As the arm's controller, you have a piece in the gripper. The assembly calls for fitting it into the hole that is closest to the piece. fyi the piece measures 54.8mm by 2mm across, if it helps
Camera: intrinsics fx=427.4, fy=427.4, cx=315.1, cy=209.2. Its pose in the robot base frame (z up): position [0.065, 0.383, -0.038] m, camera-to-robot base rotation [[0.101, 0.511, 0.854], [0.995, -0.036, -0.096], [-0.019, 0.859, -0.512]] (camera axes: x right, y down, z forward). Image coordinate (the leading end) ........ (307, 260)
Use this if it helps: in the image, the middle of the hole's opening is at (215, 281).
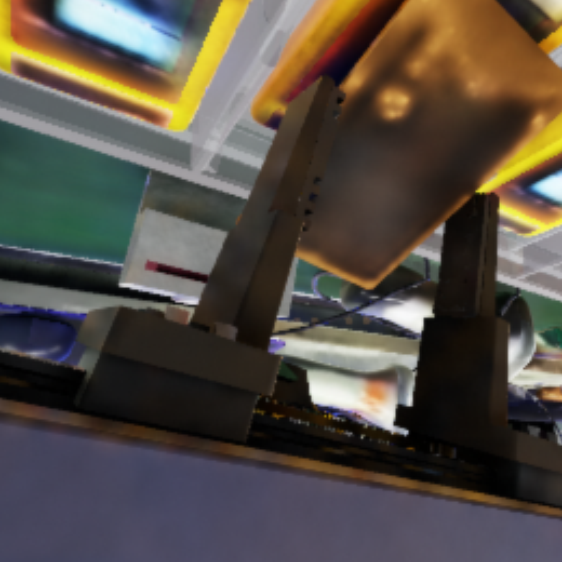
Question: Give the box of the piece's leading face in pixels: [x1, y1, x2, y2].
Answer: [234, 224, 370, 290]

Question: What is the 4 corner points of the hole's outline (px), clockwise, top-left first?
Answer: (157, 263), (267, 290), (266, 296), (155, 270)

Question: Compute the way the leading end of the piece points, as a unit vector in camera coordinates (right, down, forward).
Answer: [-0.60, 0.69, 0.42]

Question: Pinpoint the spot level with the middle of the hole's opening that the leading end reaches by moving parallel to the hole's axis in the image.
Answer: (216, 279)

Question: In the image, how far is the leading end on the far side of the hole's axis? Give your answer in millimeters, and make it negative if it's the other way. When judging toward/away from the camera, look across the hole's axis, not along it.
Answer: 0.5

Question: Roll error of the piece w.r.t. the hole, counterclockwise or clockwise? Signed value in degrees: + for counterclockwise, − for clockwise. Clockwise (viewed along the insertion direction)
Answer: -7

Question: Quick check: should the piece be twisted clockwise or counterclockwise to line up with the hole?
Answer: counterclockwise

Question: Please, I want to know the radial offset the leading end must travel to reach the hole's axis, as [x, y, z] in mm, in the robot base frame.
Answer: [0.0, -0.3, 0.8]

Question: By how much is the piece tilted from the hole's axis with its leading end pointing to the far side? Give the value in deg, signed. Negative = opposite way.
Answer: -21

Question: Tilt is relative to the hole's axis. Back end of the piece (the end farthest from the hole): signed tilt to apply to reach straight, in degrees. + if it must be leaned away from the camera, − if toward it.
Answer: -21°

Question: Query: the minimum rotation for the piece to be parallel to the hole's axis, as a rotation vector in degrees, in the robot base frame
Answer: [24, 27, 5]

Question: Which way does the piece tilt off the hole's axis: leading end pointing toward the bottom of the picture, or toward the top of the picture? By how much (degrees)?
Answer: down, 30 deg

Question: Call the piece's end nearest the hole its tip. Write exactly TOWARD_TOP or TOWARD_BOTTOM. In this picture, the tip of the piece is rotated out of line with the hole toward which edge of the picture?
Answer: TOWARD_BOTTOM
